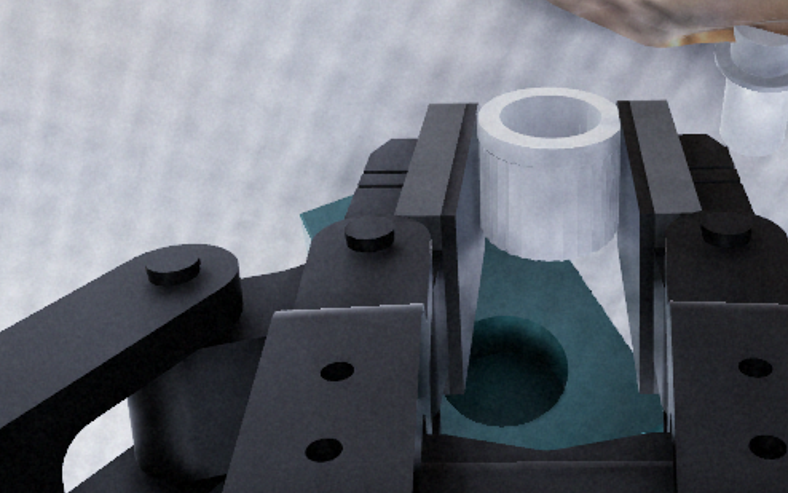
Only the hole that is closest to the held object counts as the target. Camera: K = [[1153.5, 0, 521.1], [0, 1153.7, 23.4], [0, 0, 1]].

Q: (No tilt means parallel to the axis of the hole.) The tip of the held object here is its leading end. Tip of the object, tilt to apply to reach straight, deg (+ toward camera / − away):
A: -18°
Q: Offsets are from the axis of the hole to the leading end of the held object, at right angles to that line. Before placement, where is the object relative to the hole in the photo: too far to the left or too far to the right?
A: It's too far to the right.
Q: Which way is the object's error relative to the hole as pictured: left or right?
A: Right
